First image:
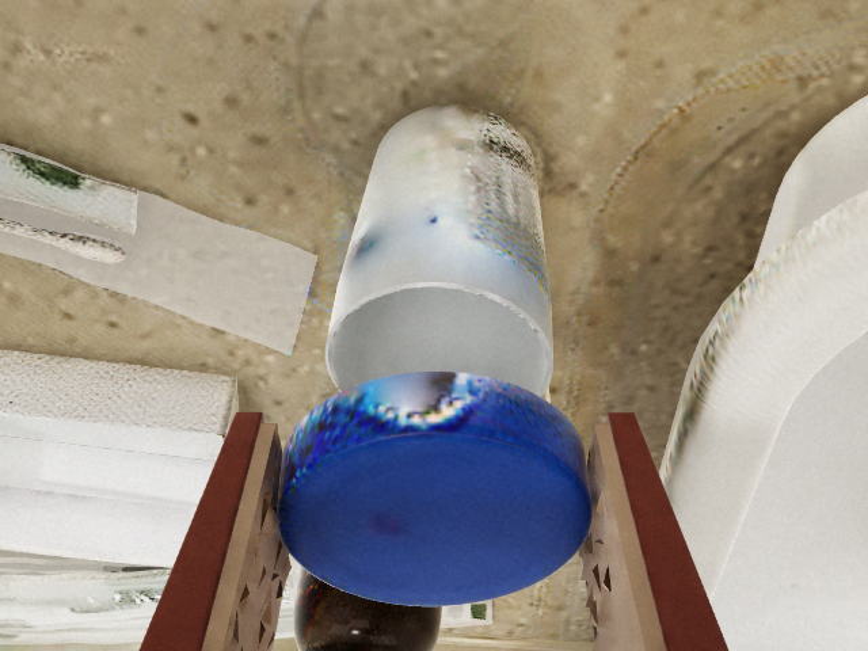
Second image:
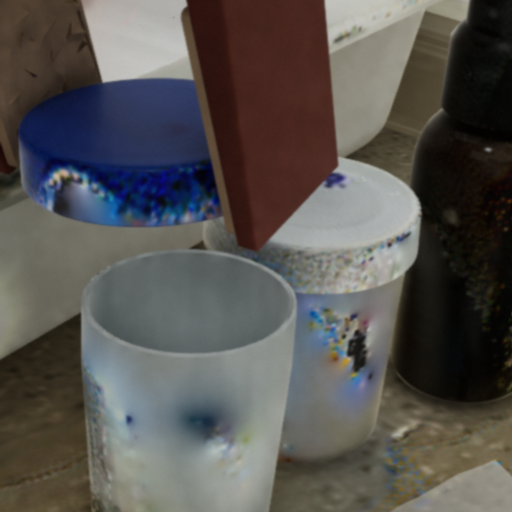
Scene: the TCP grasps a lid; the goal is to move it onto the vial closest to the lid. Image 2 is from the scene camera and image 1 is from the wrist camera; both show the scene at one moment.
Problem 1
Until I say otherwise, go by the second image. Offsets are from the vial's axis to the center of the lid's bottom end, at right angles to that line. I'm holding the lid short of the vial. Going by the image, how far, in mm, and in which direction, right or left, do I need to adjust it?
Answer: 6.7 mm, right
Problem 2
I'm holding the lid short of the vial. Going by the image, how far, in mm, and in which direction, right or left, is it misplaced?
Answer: 6.7 mm, left
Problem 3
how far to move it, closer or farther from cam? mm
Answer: farther, 7.2 mm
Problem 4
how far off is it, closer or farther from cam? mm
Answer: closer, 7.2 mm
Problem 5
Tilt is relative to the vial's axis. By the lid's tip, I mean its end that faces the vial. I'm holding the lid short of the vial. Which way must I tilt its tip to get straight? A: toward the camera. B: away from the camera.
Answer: B
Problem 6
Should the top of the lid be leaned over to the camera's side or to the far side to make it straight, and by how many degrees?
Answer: To the camera's side, 2 degrees.
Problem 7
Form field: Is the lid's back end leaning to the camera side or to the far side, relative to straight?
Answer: The back end leans 2° to the far side.
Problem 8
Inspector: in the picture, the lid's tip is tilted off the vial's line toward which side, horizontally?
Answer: Right
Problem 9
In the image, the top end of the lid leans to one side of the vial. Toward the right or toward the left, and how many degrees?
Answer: Toward the left, 4°
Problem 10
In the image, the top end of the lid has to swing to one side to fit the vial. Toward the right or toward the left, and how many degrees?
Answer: Toward the right, 4°
